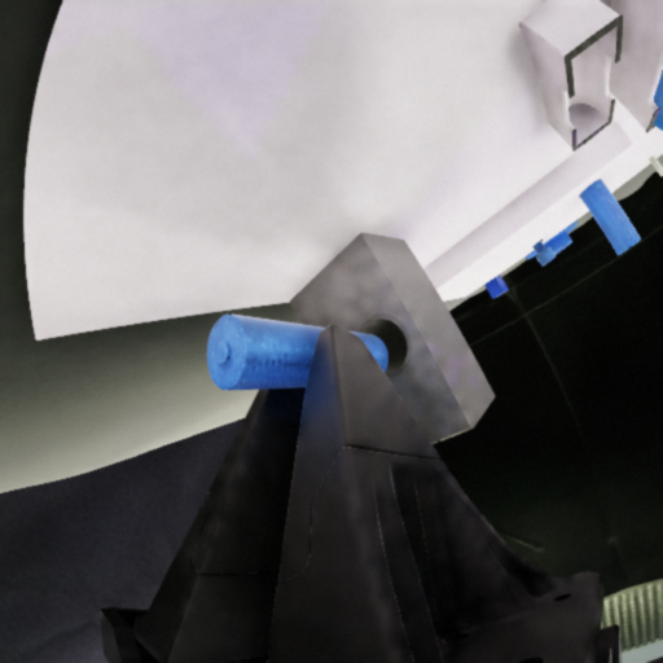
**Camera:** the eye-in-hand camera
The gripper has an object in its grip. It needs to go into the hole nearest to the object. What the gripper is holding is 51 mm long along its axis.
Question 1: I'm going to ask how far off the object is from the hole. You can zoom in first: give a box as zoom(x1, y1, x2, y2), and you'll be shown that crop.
zoom(230, 240, 510, 520)
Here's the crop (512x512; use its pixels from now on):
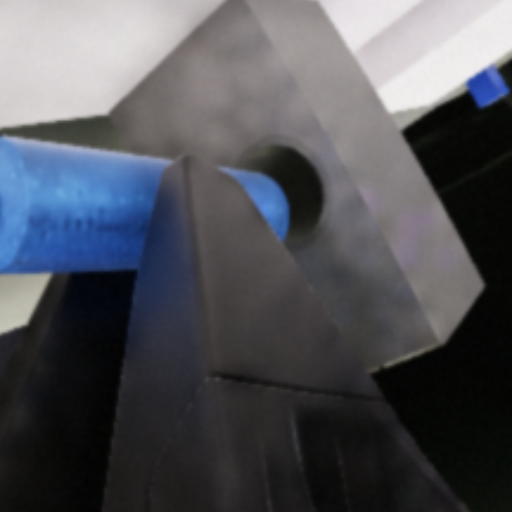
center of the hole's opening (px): (279,194)
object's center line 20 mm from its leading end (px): (173,214)
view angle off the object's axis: 33°
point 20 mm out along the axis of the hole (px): (204,220)
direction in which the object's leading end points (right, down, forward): [0.63, 0.09, 0.77]
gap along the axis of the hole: 3.4 mm
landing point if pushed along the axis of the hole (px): (264,213)
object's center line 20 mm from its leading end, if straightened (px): (173,247)
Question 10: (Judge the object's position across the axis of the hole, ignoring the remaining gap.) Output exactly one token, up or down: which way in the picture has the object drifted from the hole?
down
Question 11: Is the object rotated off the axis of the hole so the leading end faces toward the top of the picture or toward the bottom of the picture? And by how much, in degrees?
down, 12°
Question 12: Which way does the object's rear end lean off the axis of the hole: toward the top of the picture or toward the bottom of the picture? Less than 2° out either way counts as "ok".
up
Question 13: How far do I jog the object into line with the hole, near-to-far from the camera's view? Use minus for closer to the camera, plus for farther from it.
-4.1 mm
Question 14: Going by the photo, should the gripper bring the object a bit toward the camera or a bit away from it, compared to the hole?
A bit toward the camera, 4.1 mm.
